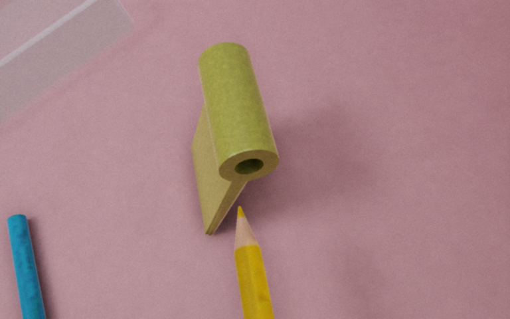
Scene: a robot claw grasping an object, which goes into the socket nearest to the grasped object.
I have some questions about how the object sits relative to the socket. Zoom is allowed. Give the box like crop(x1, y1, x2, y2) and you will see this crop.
crop(150, 100, 350, 300)
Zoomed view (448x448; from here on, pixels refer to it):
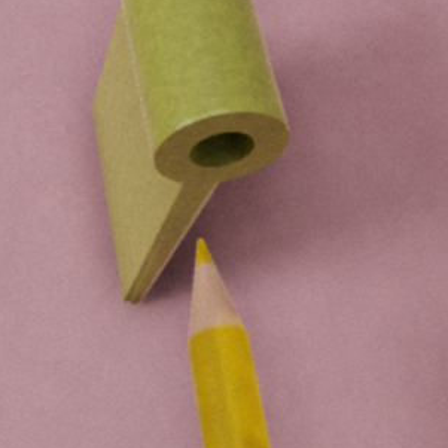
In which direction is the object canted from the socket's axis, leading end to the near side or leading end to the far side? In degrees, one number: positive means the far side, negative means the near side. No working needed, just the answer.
3
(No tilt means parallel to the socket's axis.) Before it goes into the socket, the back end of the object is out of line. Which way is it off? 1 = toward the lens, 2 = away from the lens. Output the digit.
1
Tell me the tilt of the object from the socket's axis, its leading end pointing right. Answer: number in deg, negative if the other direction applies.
2
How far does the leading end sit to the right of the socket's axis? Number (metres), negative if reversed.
-0.0051
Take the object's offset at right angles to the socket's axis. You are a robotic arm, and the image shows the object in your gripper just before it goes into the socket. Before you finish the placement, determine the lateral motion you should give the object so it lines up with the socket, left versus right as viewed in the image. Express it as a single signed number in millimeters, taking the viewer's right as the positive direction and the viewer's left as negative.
+5.1 mm
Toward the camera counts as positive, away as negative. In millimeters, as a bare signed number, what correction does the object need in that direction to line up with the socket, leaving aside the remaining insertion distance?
5.9
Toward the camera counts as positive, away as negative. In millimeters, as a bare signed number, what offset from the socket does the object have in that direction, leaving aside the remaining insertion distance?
-5.9
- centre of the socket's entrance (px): (222, 150)
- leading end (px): (200, 239)
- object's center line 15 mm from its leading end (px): (220, 352)
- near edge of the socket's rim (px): (219, 133)
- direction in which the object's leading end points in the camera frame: [-0.18, -0.82, 0.54]
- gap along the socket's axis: 0.0086 m
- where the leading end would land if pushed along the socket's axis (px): (187, 180)
